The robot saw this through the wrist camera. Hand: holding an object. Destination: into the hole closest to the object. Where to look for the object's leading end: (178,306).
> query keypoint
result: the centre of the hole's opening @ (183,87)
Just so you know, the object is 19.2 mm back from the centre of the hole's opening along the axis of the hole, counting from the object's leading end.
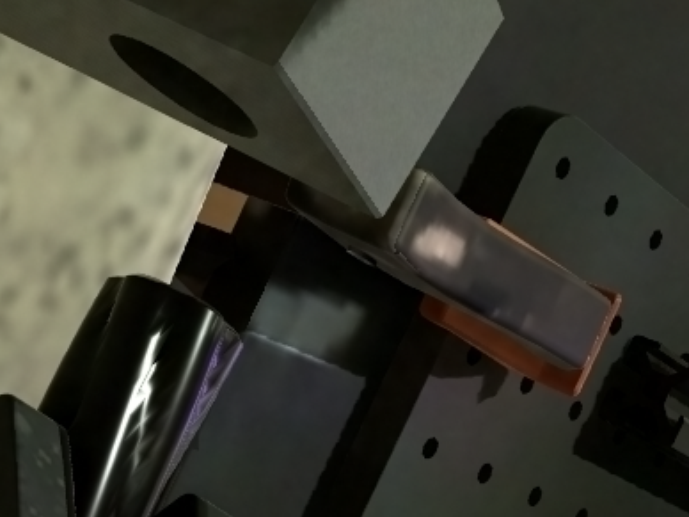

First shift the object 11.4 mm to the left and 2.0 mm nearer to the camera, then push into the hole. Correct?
No. Swing the object's rear end 3° to the left and 10° further from the camera, pivoting on its leading end. Then make that move, and guide it straight in.

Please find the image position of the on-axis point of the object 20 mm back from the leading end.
(86,478)

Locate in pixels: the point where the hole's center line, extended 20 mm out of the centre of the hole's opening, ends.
(79,251)

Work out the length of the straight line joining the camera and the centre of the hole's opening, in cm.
16.8 cm

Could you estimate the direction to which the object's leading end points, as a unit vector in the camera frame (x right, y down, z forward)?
[0.43, -0.85, 0.30]

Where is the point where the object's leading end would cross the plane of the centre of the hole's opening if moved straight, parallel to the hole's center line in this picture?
(275,150)

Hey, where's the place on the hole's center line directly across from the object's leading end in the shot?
(83,245)
